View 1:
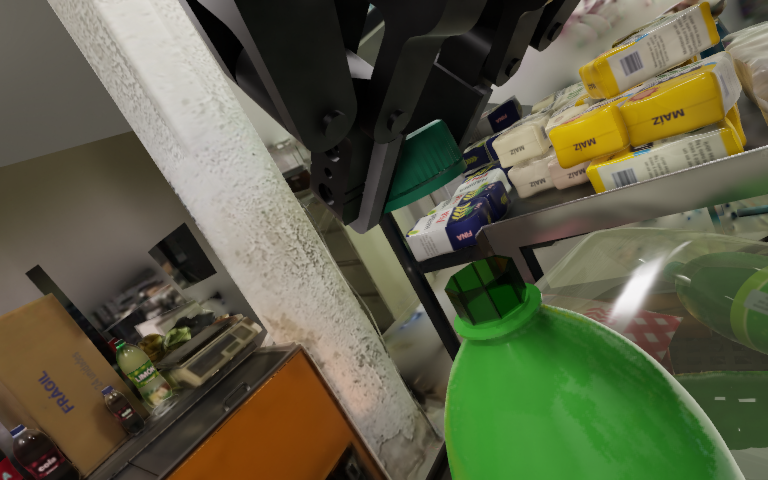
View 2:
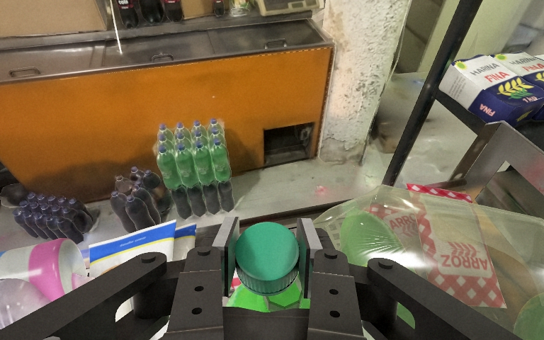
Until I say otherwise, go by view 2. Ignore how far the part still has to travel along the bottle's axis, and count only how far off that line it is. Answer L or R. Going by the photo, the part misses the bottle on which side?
L
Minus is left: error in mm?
-9 mm
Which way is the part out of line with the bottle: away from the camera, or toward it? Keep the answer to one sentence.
It is out of line toward the camera.
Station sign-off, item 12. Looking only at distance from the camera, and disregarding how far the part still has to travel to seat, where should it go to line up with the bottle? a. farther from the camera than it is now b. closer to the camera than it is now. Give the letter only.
a
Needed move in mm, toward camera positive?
-5 mm
